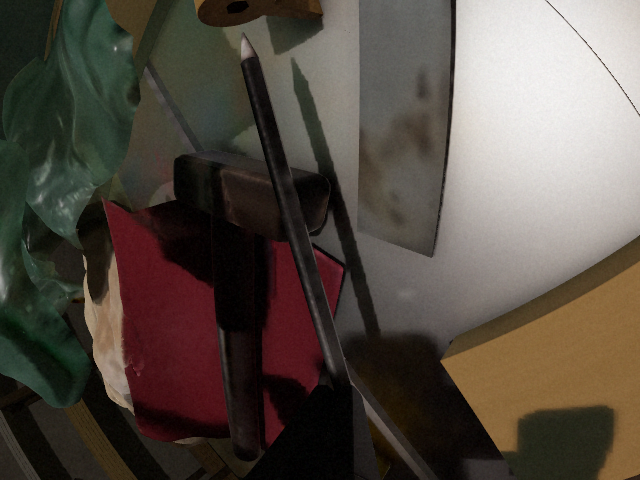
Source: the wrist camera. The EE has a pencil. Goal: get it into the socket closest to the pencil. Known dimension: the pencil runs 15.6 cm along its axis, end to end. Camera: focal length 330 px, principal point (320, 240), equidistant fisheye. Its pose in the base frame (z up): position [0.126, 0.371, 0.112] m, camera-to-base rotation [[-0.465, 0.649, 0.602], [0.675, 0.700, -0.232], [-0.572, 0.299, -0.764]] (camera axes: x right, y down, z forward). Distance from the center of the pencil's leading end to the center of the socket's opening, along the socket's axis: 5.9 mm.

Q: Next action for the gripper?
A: Swing the pencil's rear end 4° further from the camera, pivoting on its leading end. Shift the pencil 9.4 mm nearer to the camera. Then guide it straight in.
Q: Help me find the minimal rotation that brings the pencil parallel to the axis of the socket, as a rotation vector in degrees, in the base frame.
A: [-2, 1, -3]
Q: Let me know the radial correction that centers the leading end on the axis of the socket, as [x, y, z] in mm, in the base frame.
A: [-5.1, 4.0, 6.8]
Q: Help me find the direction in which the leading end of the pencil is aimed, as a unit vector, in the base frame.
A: [-0.57, -0.82, -0.04]
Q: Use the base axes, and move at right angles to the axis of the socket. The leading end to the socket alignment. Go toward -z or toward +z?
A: +z
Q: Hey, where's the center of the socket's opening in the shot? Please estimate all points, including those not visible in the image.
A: (236, 7)
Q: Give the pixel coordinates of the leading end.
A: (242, 33)
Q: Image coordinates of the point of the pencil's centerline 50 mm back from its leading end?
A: (277, 162)
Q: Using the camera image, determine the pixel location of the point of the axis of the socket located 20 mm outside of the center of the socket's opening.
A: (248, 56)
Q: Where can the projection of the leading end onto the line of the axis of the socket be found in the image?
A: (240, 21)
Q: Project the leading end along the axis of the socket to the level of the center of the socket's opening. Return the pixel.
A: (239, 19)
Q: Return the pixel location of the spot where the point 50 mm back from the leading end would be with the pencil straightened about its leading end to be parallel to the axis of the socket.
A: (275, 164)
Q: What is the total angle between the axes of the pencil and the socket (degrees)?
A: 4°
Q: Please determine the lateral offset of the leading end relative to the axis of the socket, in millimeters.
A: 9.4 mm
